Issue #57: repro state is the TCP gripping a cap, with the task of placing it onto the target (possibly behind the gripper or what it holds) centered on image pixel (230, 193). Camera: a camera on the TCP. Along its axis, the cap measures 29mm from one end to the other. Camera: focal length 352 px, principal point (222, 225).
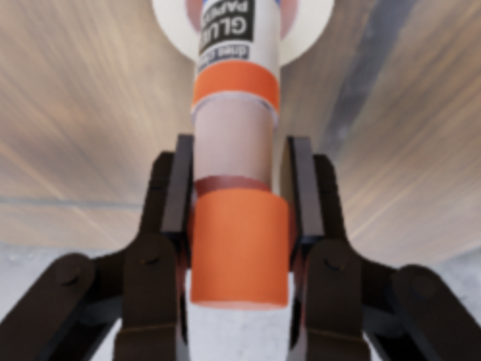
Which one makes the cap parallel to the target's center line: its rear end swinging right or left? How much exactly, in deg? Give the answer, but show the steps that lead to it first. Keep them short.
Leading end at (241, 207)
20 mm back along its center line: (239, 274)
If it were straight, that would be at (238, 274)
The difference has a component of 1.5 px right
At about 3.61 px/mm, that's 1.5 / 3.61 = 0.4 mm
Its rear end leans asin(0.4 / 20) = 1° that way, so its leading end points left
=> 1° left
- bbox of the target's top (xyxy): [188, 174, 271, 208]
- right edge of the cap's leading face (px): (287, 208)
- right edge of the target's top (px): (271, 195)
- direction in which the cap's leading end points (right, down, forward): [0.04, -0.95, 0.31]

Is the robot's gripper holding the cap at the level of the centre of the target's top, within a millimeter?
no
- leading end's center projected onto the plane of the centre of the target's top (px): (241, 197)
